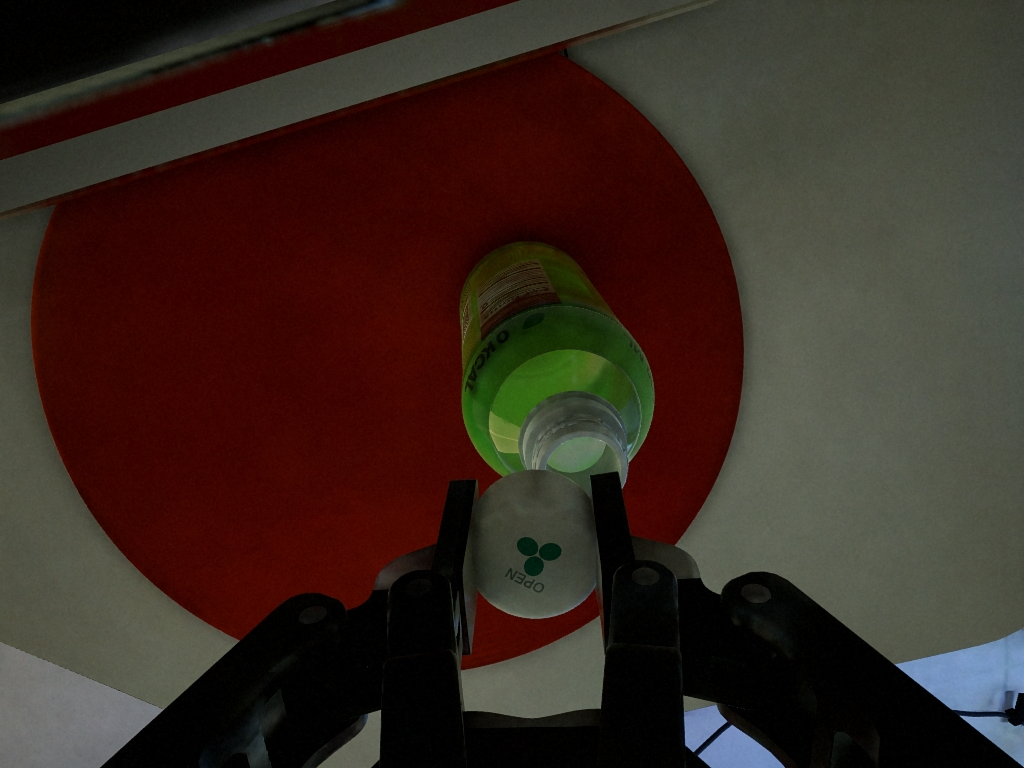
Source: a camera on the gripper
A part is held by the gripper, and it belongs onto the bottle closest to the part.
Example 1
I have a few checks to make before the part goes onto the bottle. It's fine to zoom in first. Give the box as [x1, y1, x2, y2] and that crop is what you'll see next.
[330, 320, 660, 650]
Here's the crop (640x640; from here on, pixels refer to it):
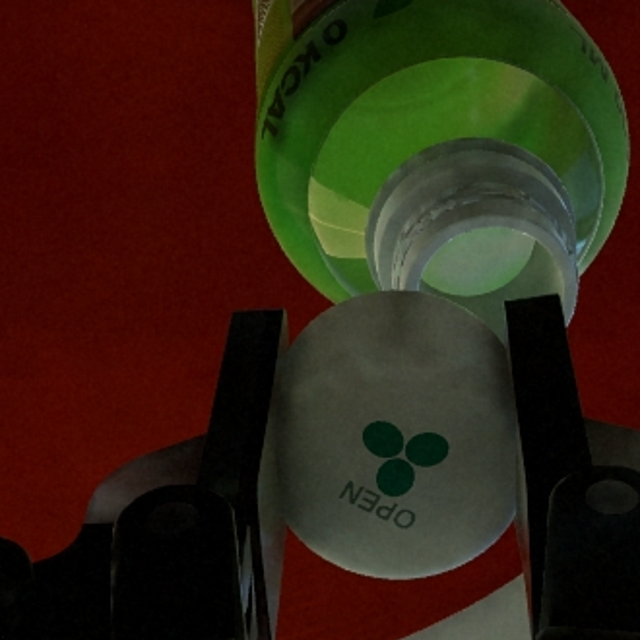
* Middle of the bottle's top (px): x=490, y=295
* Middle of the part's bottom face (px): x=397, y=397
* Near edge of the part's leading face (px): x=367, y=288
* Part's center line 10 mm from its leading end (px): x=397, y=438
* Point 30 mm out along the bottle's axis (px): x=526, y=401
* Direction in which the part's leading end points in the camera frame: [0.02, -0.31, 0.95]

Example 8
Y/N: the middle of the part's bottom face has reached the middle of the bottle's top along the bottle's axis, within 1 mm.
No
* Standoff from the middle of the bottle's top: 28 mm
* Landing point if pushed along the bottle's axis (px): x=379, y=299
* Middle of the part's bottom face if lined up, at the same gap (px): x=523, y=392

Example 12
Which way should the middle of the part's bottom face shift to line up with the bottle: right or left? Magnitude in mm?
15 mm right

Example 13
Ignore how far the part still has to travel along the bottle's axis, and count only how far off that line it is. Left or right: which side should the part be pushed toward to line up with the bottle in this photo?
right

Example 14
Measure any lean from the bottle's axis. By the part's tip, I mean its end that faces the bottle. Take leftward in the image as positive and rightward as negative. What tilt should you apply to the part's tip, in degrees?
5°
